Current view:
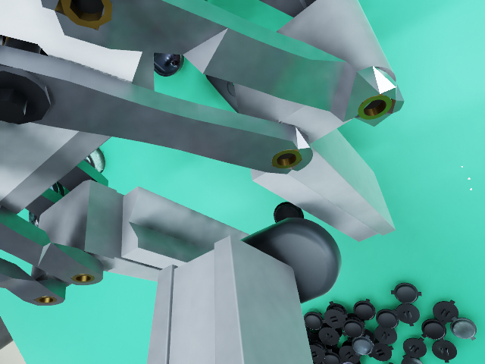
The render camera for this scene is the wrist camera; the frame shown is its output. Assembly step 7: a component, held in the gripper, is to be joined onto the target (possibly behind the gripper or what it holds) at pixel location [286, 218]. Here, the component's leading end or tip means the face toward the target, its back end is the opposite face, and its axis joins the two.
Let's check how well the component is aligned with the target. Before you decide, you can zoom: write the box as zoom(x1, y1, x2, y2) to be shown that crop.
zoom(170, 114, 420, 364)
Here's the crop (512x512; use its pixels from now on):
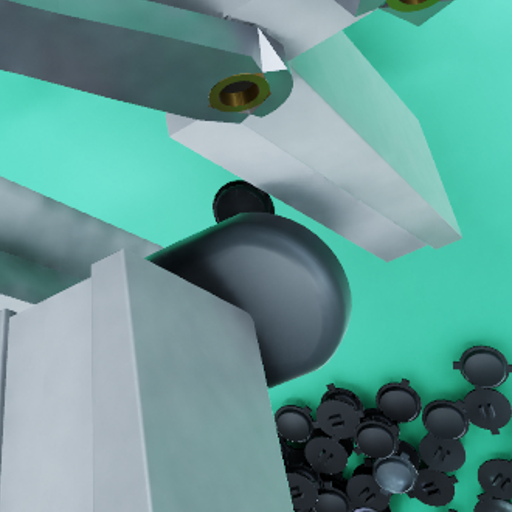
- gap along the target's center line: 43.2 mm

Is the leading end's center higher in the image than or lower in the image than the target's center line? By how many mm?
2.2 mm higher
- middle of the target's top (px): (239, 214)
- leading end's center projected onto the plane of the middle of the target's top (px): (275, 208)

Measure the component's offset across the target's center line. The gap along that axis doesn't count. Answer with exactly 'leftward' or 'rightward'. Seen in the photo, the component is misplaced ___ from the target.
rightward

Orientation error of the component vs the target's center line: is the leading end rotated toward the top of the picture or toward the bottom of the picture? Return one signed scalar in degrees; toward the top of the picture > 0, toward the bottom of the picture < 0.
0

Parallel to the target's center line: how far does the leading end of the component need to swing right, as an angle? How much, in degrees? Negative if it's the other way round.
-2

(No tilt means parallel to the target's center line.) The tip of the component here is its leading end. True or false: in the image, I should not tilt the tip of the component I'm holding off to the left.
False
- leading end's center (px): (188, 325)
